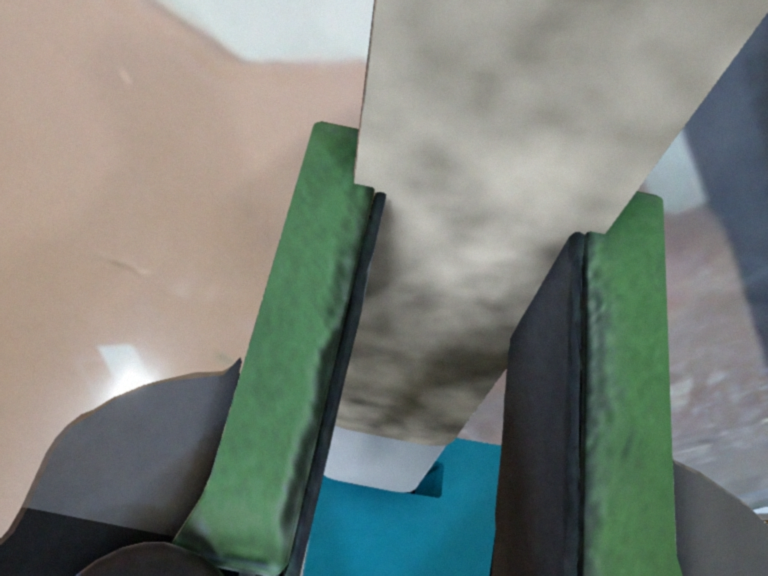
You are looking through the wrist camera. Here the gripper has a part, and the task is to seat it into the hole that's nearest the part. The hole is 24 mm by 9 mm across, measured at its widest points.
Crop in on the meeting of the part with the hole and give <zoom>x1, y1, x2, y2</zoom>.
<zoom>240, 316, 500, 576</zoom>
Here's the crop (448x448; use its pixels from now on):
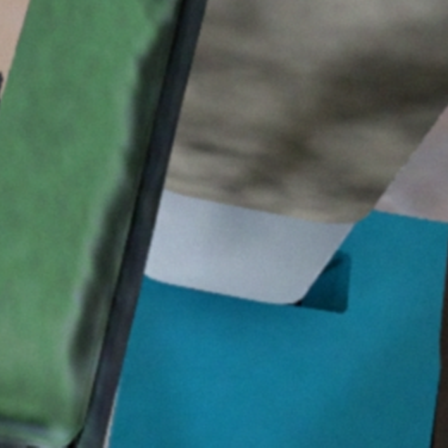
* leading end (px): (221, 265)
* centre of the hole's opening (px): (271, 269)
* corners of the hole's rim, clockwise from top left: (196, 225), (352, 252), (346, 314), (186, 288)
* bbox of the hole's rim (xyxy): [186, 225, 352, 314]
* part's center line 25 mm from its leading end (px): (242, 213)
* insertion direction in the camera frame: [-0.17, 0.42, 0.89]
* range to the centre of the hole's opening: 16.1 cm
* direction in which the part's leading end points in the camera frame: [-0.12, 0.51, 0.85]
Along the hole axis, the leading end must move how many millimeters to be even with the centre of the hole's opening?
Unclear when looking along the axis: about 0 to 8 mm. A look from the side would settle it.
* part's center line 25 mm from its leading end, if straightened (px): (252, 235)
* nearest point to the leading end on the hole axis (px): (275, 266)
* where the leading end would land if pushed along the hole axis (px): (218, 269)
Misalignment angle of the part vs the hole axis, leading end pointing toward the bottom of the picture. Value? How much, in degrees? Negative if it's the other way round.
6
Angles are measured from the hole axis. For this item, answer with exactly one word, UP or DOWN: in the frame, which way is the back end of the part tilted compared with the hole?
UP
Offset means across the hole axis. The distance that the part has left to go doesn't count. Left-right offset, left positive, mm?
7.9 mm
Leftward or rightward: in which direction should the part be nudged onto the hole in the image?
Rightward
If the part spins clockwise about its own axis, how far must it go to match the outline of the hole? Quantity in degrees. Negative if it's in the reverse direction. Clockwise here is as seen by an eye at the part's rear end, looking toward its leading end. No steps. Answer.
-2
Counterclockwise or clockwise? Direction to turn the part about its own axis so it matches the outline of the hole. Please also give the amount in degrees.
2° counterclockwise
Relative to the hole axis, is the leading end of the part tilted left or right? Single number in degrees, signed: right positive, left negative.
3
